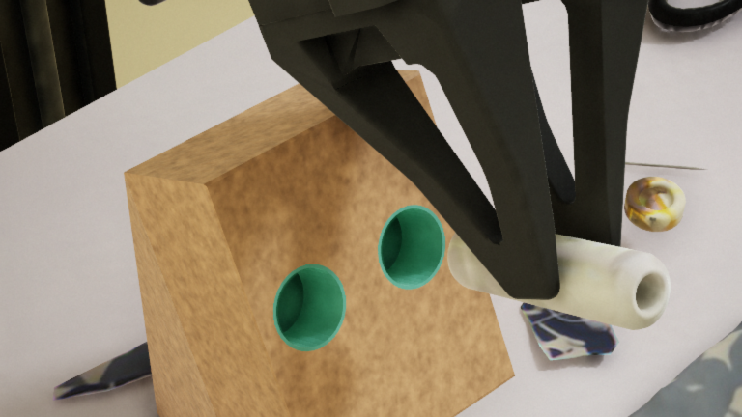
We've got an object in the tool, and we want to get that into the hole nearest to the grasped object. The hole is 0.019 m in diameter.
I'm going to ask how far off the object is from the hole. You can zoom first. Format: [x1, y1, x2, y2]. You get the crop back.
[300, 17, 700, 417]
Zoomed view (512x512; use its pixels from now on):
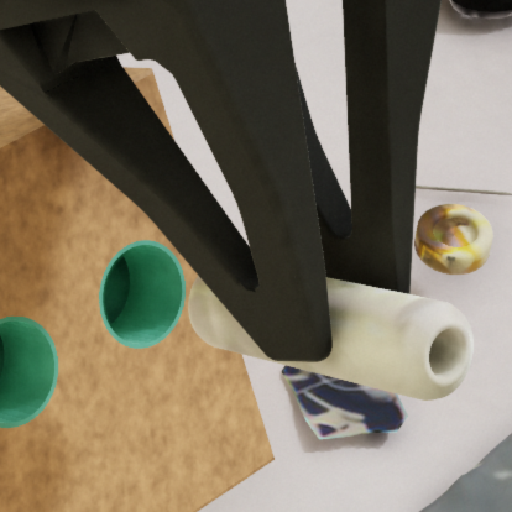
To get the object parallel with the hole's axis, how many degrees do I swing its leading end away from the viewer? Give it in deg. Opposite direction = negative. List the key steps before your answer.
If it were straight, the object would be seen about 40° from end-on
It's seen about 41° from end-on
Its rear end leans 41 - 40 = 1° away from the viewer, so its leading end points toward the viewer
Answer: 1
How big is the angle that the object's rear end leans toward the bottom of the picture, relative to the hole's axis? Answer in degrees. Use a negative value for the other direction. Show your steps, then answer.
Leading end at [215, 300]
50 mm back along its center line: [411, 345]
If it were straight, that would be at [410, 334]
The difference has a component of 11.4 px toward the bottom of the picture
At about 6.16 px/mm, that's 11.4 / 6.16 = 1.9 mm
Its rear end leans asin(1.9 / 50) = 2° that way, so its leading end points toward the top of the picture
Answer: 2
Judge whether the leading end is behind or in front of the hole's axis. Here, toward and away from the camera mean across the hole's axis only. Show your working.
Leading end at [215, 300], hole at [142, 294]
Gap along the axis ≈ 26.8 mm
Pushed straight in, it lands at [125, 285]
Its miss has a component of 18.3 px toward the viewer
Scale that way ≈ 4.14 px/mm
Offset = 18.3 / 4.14 = 4.4 mm
Answer: in front
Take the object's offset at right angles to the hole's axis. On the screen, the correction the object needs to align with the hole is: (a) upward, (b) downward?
(b) downward
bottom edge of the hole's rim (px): [134, 343]
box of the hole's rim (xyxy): [102, 245, 181, 343]
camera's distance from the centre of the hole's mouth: 42.7 cm
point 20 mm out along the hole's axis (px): [209, 306]
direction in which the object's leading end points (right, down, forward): [-0.59, -0.13, 0.80]
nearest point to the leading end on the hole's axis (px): [232, 310]
